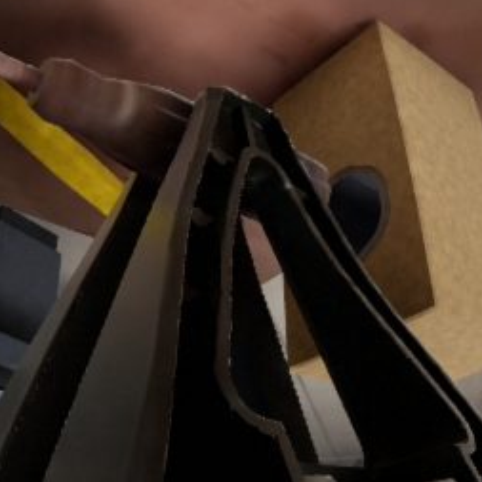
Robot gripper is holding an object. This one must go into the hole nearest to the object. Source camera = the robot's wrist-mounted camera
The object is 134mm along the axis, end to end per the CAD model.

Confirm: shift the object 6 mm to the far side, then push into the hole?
Yes. It's already straight, so go ahead.
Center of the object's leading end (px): [311, 201]
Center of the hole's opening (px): [344, 219]
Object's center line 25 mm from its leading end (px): [202, 153]
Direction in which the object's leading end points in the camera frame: [0.80, 0.34, 0.50]
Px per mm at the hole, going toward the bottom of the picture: 4.9
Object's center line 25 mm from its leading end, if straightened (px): [202, 149]
